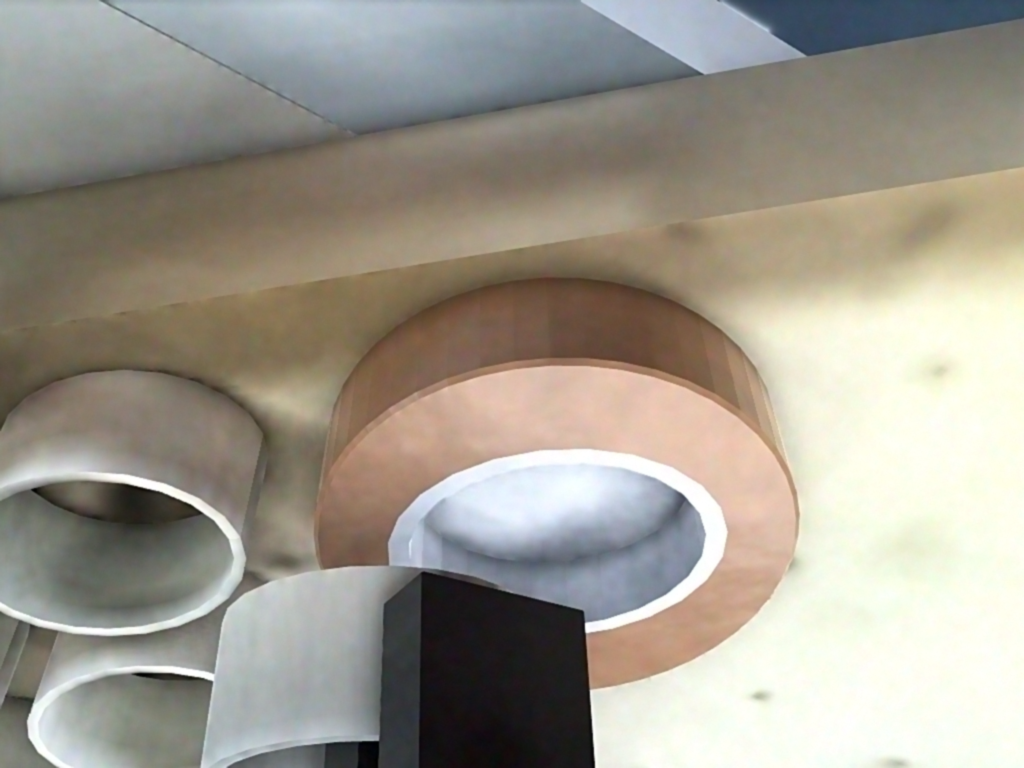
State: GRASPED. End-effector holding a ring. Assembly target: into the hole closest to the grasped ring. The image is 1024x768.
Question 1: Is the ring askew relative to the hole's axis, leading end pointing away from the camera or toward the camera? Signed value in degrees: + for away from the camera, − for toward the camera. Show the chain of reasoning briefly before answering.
If it were straight, the ring would be seen about 51° from end-on
It's seen about 64° from end-on
Its back end leans 64 - 51 = 13° away from the camera, so its leading end points toward the camera
Answer: -13

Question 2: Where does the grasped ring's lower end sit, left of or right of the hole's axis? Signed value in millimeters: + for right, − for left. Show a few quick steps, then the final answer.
Leading end at (379, 625), hole at (556, 549)
Gap along the axis ≈ 12.4 mm
Pushed straight in, it lands at (387, 541)
Its miss has a component of 169.7 px left
Scale that way ≈ 8.44 px/mm
Offset = 169.7 / 8.44 = 20.1 mm
Answer: -20.1

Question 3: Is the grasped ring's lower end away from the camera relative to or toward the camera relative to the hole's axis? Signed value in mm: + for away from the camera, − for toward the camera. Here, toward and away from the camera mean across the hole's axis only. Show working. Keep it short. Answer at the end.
Leading end at (379, 625), hole at (556, 549)
Gap along the axis ≈ 12.4 mm
Pushed straight in, it lands at (387, 541)
Its miss has a component of 6.7 px toward the camera
Scale that way ≈ 5.74 px/mm
Offset = 6.7 / 5.74 = 1.2 mm
Answer: -1.2

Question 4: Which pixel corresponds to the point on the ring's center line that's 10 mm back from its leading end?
(374, 712)
